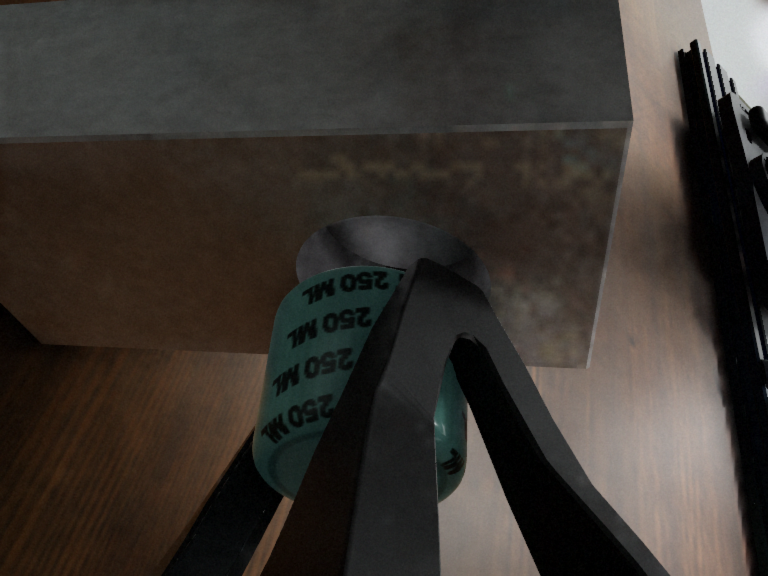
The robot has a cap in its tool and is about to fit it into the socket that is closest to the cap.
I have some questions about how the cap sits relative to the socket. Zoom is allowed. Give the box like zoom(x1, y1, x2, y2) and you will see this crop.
zoom(200, 110, 560, 470)
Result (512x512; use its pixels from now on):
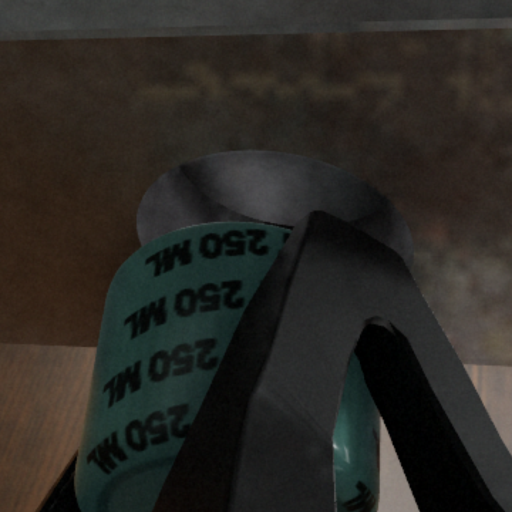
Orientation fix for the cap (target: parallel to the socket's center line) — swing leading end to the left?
no
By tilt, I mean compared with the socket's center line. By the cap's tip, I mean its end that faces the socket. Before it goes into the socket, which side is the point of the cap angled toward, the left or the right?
It's angled toward the left.
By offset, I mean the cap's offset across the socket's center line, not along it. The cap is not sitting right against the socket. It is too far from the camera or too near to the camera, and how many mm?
Too far from the camera, by 5.4 mm.
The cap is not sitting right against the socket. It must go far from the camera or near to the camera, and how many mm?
Near to the camera, by 5.4 mm.
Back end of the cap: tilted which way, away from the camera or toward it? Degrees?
Toward the camera, 7°
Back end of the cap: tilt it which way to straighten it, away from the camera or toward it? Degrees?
Away from the camera, 7°
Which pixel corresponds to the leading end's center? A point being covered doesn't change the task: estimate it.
[244, 310]
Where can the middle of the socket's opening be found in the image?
[273, 246]
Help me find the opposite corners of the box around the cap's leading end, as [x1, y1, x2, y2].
[109, 213, 380, 388]
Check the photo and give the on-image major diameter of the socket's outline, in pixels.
278
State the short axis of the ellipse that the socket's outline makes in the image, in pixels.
169
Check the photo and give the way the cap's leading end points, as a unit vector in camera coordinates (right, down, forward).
[0.06, -0.73, 0.68]
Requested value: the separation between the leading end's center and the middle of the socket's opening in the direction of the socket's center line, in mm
6.4
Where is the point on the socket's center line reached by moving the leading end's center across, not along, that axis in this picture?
[266, 289]
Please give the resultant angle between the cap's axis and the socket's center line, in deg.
8
